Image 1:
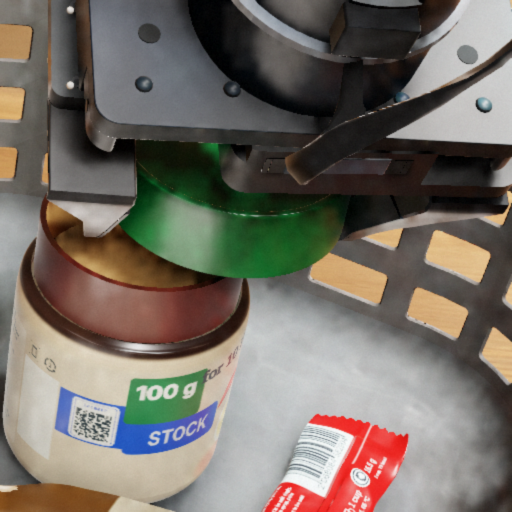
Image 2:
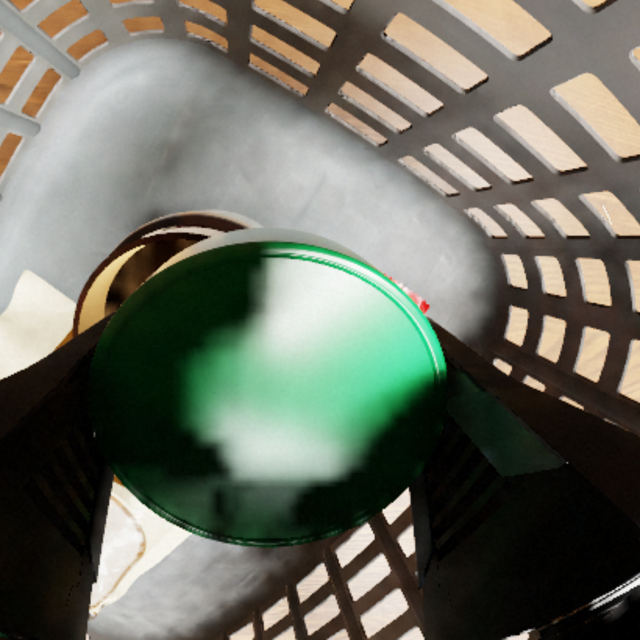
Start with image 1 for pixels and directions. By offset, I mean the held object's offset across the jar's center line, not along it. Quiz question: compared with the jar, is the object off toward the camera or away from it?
Away from it
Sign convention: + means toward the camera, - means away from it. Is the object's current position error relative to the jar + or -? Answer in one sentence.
The error is -.
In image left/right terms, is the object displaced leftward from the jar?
No
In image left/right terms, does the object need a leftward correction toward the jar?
Yes
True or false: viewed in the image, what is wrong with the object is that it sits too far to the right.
True
